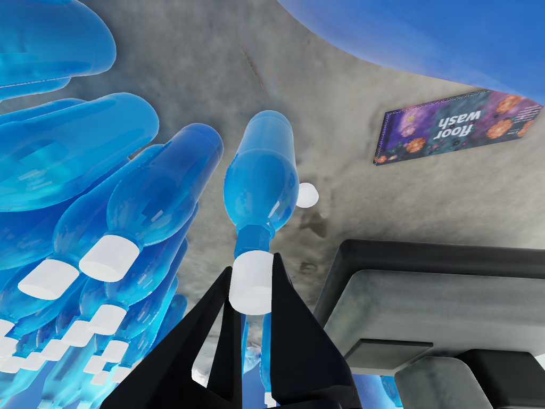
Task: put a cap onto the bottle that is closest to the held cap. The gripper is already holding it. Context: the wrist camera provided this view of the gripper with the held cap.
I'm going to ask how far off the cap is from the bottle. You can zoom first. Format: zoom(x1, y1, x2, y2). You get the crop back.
zoom(200, 210, 300, 310)
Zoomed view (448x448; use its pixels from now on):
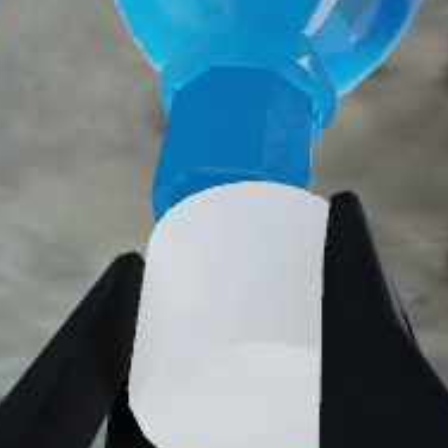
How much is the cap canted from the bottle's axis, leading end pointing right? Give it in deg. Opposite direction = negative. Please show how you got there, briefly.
Leading end at (253, 255)
20 mm back along its center line: (251, 381)
If it were straight, that would be at (237, 390)
The difference has a component of 12.2 px right
At about 7.73 px/mm, that's 12.2 / 7.73 = 1.6 mm
Its rear end leans asin(1.6 / 20) = 5° that way, so its leading end points left
Final answer: -5
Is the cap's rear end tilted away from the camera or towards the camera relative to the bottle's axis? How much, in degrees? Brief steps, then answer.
If it were straight, the cap would be seen about 57° from end-on
It's seen about 51° from end-on
Its rear end leans 57 - 51 = 6° towards the camera, so its leading end points away from the camera
Final answer: towards, 6°
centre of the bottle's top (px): (230, 216)
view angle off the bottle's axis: 55°
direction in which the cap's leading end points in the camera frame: [-0.05, -0.54, 0.84]
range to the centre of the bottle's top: 14.1 cm
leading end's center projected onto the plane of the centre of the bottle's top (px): (257, 216)
